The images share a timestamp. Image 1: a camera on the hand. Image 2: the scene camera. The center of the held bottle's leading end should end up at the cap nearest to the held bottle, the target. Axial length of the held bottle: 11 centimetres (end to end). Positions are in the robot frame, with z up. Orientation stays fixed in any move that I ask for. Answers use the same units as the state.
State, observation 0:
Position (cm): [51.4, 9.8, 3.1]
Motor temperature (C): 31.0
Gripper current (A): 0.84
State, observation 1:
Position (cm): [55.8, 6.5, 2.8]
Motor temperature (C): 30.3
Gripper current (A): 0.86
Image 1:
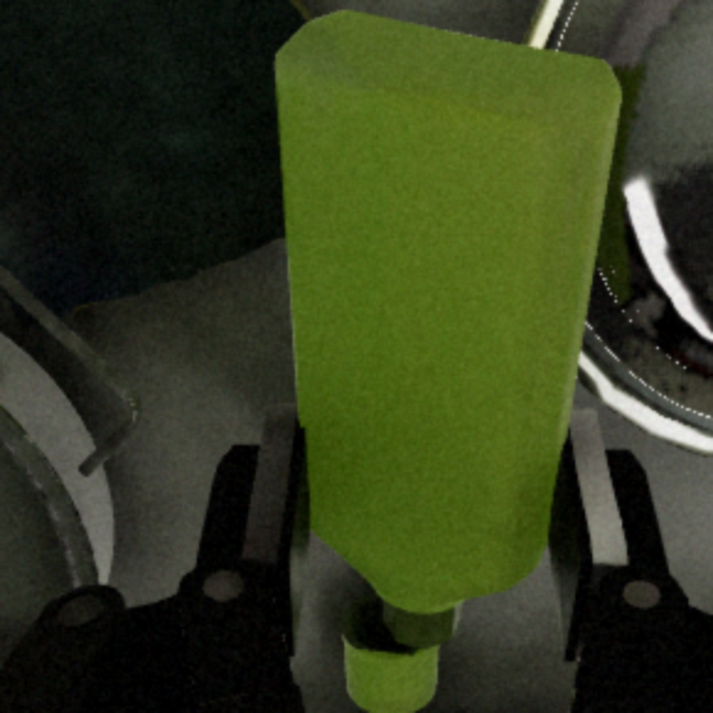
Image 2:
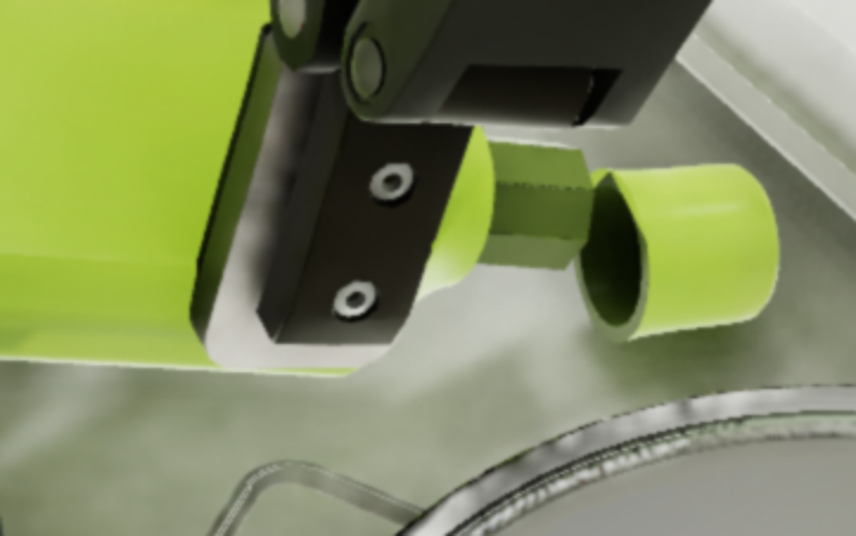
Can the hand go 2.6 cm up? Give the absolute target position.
[55.8, 6.5, 5.4]
